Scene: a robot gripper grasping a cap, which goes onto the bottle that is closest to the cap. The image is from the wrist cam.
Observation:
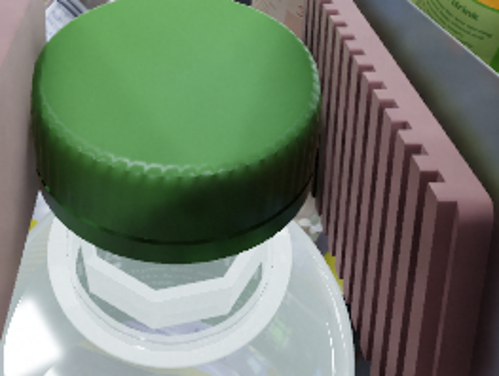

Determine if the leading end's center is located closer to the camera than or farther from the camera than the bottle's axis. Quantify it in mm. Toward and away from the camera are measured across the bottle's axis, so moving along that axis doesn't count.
Closer, 1.9 mm
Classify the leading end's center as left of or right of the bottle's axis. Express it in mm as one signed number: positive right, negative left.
0.2
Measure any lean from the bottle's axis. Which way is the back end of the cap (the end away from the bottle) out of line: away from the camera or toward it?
Away from the camera
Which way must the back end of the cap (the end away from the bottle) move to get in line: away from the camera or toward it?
Toward it
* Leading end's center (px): [174, 158]
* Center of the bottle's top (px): [171, 210]
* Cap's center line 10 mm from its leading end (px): [176, 84]
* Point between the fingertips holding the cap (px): [173, 63]
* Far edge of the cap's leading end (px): [178, 71]
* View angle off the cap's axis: 46.3°
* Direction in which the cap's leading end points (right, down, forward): [-0.02, 0.70, 0.72]
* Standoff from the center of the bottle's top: 14.9 mm
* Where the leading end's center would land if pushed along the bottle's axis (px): [172, 224]
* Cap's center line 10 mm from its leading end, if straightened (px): [176, 103]
